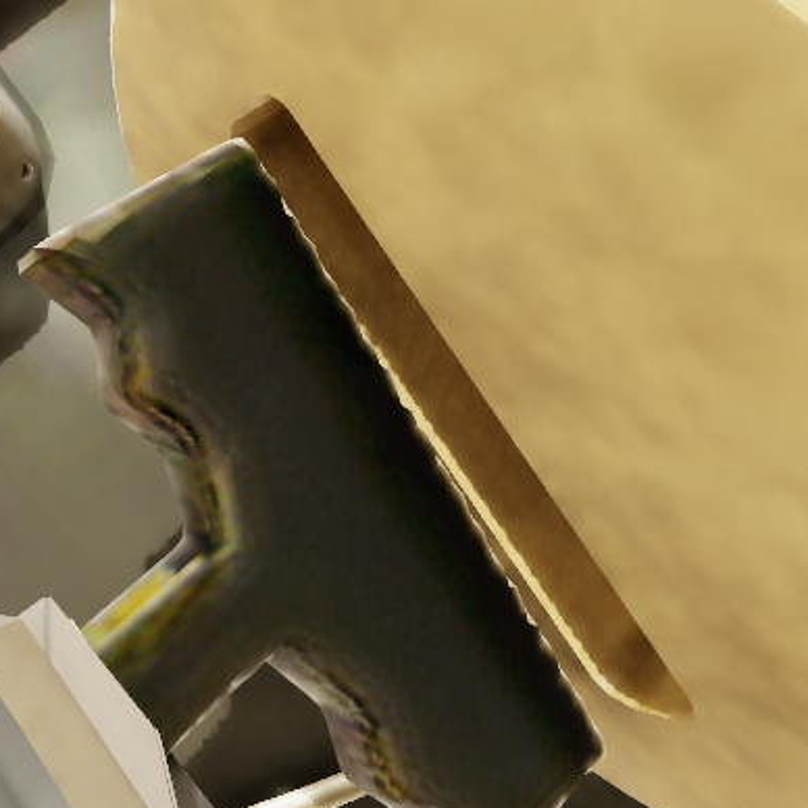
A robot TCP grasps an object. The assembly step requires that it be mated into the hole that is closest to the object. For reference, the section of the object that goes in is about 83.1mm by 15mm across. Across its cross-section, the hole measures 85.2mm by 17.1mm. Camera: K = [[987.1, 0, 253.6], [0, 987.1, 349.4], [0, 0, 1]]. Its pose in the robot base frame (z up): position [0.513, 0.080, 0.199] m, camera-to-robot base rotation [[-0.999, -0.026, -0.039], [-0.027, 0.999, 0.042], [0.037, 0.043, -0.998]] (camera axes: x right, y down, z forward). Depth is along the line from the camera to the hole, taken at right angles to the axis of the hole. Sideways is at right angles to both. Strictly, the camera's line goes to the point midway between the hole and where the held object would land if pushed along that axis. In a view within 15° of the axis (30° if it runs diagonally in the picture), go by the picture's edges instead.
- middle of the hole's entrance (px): (454, 419)
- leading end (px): (416, 454)
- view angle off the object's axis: 61°
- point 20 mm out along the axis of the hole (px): (326, 526)
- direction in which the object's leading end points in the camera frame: [0.74, -0.53, 0.43]
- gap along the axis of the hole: 5 mm
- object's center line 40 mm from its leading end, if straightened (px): (139, 686)
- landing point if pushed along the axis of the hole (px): (447, 427)

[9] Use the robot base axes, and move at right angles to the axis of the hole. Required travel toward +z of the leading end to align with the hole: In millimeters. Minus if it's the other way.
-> +2

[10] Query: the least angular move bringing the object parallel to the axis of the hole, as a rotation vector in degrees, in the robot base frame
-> [-3, 4, 1]

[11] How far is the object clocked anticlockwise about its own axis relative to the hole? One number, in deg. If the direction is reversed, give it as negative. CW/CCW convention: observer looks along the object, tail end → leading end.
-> -6

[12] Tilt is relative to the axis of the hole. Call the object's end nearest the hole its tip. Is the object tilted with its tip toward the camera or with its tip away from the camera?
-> It's tilted 5° with its tip away from the camera.

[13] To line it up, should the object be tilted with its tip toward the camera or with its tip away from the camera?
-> Tilt it 5° with its tip toward the camera.

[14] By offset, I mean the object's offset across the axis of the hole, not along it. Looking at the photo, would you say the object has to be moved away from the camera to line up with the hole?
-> No

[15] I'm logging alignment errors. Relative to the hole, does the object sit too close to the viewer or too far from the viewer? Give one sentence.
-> It sits too far from the viewer.
